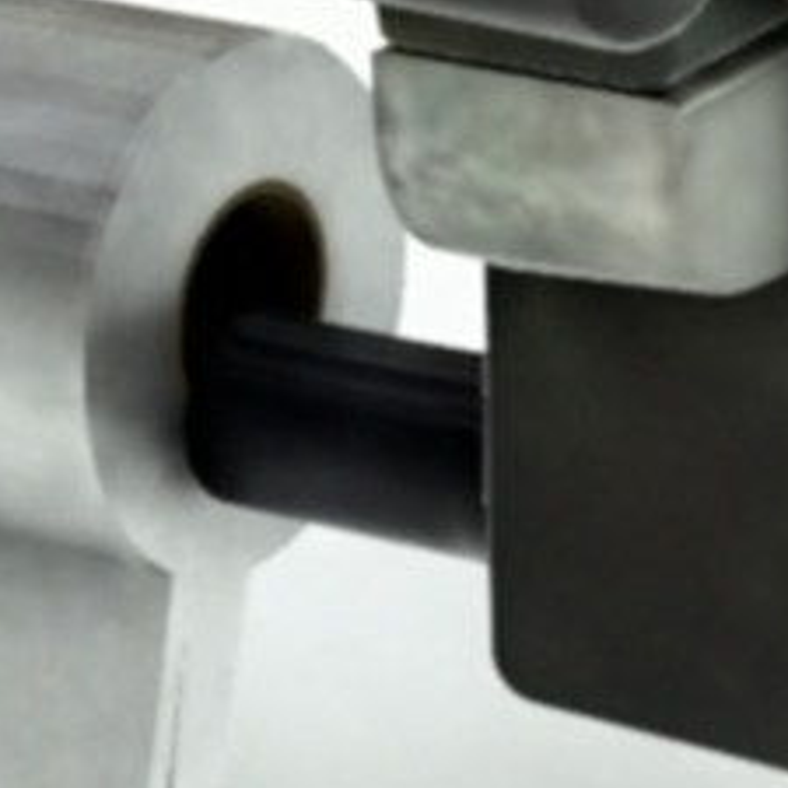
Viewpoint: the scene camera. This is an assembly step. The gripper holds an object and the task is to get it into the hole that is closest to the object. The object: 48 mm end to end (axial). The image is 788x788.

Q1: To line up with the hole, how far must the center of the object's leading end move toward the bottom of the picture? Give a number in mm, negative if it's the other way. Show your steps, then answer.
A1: Leading end at (240, 405), hole at (252, 309)
Gap along the axis ≈ 0.2 mm
Pushed straight in, it lands at (236, 404)
Its miss has a component of 96.1 px toward the bottom of the picture
Scale that way ≈ 18.56 px/mm
Offset = 96.1 / 18.56 = 5.2 mm
=> -5.2

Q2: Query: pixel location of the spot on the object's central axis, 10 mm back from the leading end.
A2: (392, 438)

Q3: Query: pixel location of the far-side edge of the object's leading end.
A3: (294, 416)

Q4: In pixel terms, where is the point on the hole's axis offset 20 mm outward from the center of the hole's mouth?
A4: (566, 375)

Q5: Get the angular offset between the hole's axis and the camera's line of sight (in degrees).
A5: 56
